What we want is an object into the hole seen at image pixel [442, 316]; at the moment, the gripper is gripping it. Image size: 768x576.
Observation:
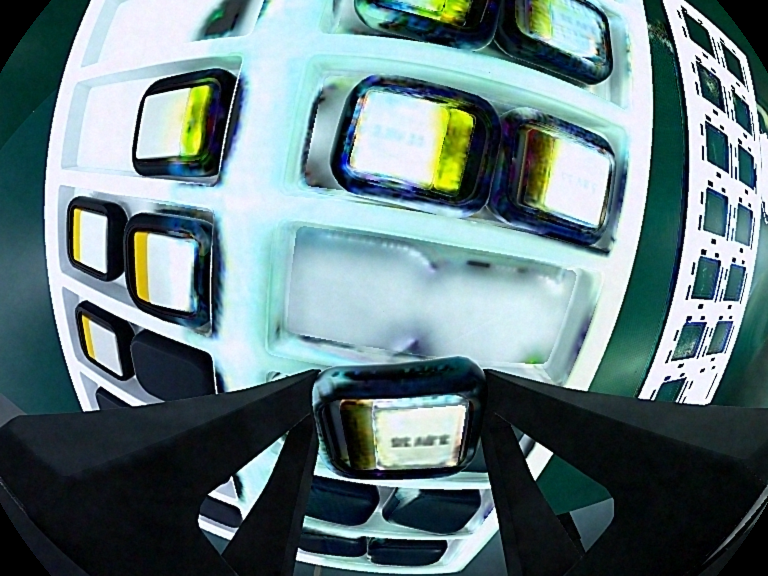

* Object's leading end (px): (397,409)
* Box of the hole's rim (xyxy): [267, 216, 604, 389]
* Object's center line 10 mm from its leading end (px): (397,431)
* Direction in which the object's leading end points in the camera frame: [0.02, -0.28, 0.96]
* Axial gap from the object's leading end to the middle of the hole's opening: 17 mm
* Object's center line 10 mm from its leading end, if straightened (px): (397,431)
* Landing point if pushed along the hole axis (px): (397,379)

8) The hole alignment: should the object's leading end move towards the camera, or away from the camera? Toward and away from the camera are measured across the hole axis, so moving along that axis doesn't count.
Towards

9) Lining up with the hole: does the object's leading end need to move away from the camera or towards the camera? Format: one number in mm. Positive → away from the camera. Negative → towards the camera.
-21
